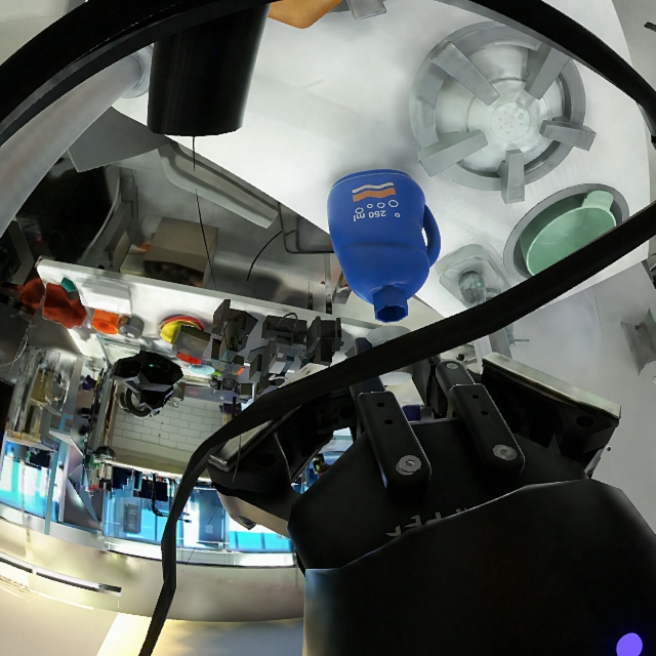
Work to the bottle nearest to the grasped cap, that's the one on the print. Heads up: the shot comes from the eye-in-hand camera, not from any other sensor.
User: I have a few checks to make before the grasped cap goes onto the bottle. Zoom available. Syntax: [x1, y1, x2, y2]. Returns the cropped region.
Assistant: [310, 280, 430, 400]
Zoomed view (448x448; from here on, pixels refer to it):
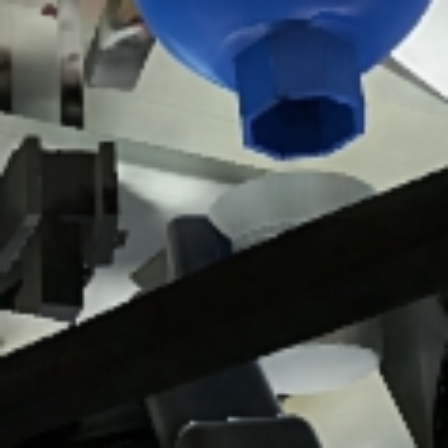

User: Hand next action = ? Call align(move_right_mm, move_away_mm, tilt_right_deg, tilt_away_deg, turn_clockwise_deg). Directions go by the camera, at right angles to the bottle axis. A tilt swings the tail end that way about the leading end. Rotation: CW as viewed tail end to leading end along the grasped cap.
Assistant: align(3.0, 4.3, 0, 0, 0)

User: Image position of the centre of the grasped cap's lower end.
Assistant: x=294, y=212

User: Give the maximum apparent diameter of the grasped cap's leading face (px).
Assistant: 177

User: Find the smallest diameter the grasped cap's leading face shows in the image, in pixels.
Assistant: 83

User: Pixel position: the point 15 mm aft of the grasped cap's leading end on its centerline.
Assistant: x=306, y=311

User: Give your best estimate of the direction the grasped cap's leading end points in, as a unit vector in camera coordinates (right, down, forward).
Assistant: [-0.02, -0.87, 0.49]

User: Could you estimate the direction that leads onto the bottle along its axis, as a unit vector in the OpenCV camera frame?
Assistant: [-0.02, -0.87, 0.50]

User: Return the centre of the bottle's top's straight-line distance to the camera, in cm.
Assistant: 18.1 cm

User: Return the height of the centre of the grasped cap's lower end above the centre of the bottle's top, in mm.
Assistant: 16.1

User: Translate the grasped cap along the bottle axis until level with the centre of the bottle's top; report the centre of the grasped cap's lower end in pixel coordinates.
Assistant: x=282, y=114

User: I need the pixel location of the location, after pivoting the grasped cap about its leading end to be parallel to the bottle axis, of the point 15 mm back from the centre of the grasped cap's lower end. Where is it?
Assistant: x=306, y=311

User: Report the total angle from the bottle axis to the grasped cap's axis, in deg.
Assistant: 0
